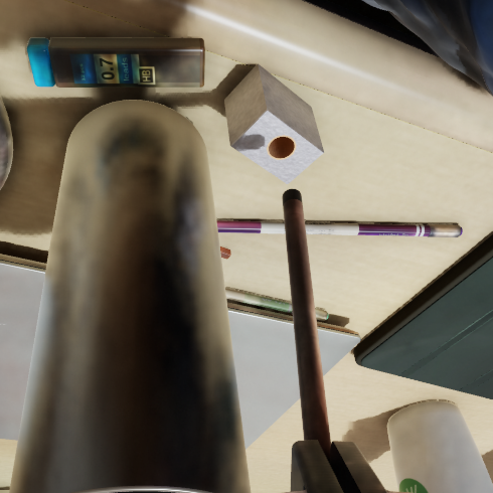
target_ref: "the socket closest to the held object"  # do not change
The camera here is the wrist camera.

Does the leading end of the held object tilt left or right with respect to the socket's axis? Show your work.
Leading end at (291, 194)
50 mm back along its center line: (301, 291)
If it were straight, that would be at (311, 290)
The difference has a component of 10.3 px left
At about 2.86 px/mm, that's 10.3 / 2.86 = 3.6 mm
Its back end leans asin(3.6 / 50) = 4° that way, so its leading end points right
Answer: Right

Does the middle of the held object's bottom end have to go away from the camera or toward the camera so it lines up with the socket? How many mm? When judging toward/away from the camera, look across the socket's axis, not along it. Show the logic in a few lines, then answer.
Leading end at (291, 194), socket at (281, 147)
Gap along the axis ≈ 35.6 mm
Pushed straight in, it lands at (279, 139)
Its miss has a component of 8.1 px toward the camera
Scale that way ≈ 1.84 px/mm
Offset = 8.1 / 1.84 = 4.4 mm
Answer: Away, 4.4 mm

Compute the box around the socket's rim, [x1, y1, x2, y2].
[268, 136, 294, 158]

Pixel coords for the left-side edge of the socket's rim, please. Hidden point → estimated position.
(268, 151)

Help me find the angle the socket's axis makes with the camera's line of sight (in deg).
39 degrees

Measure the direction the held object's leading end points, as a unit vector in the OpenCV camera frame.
[-0.01, -0.81, 0.58]
